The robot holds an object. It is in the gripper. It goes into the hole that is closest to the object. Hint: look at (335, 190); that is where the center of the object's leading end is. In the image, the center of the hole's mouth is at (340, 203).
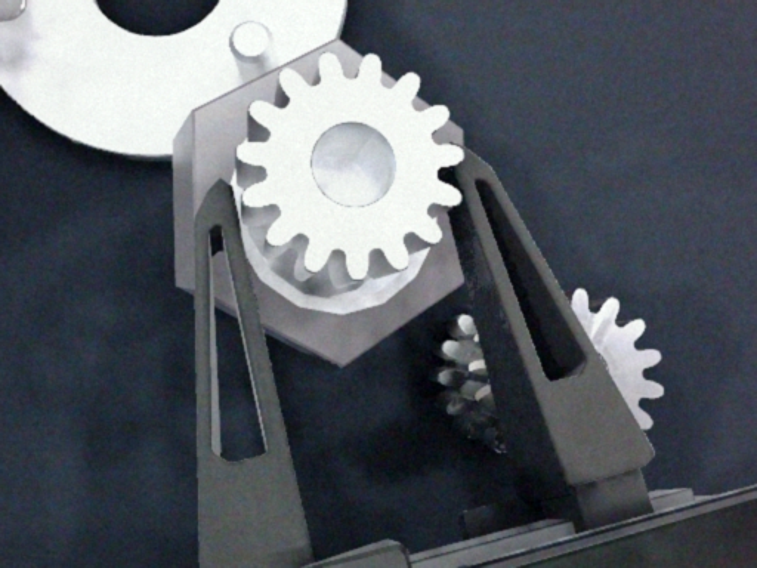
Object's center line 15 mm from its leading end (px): (345, 176)
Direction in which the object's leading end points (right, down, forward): [-0.19, 0.05, 0.98]
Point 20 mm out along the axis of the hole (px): (372, 195)
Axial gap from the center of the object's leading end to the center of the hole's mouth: 14.2 mm
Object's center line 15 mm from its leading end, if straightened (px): (360, 182)
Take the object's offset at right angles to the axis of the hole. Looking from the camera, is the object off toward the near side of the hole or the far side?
Near side
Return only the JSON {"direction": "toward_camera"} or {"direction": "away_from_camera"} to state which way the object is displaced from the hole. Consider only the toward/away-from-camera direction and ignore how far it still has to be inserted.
{"direction": "toward_camera"}
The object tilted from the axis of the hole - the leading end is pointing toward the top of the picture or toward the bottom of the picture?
Down
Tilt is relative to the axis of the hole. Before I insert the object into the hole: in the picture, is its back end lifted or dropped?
Lifted
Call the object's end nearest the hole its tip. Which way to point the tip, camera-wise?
Toward the camera.
